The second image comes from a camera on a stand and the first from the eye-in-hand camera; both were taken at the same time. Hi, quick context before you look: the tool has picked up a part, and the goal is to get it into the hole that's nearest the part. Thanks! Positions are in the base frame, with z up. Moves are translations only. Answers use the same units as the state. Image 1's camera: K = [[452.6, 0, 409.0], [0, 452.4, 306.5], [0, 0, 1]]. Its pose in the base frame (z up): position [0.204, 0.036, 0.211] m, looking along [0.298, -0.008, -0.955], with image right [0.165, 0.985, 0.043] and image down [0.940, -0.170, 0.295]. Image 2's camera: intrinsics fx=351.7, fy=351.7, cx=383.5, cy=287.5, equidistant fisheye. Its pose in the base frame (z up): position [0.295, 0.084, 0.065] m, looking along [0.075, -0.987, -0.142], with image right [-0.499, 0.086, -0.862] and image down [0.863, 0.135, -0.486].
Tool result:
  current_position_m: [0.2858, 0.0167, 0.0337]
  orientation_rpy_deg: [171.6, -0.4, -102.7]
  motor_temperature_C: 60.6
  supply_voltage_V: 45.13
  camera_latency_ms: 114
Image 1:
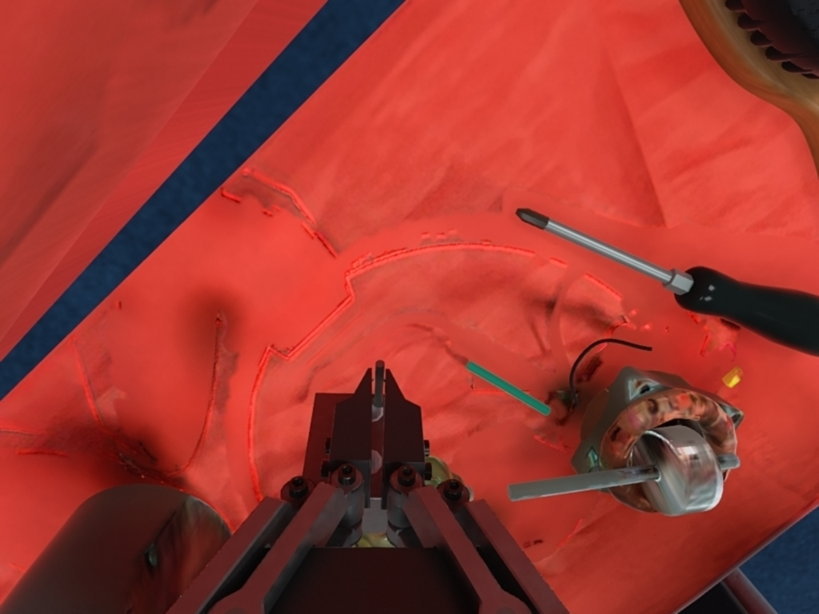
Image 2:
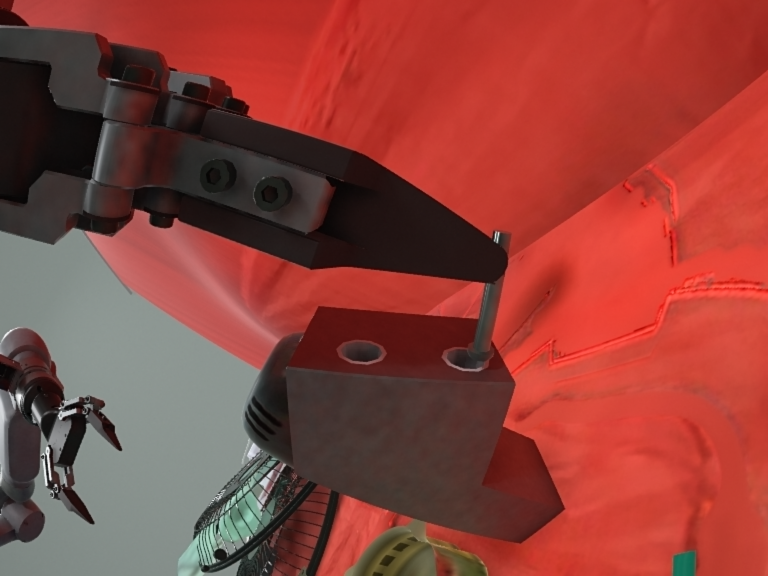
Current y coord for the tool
0.0167 m
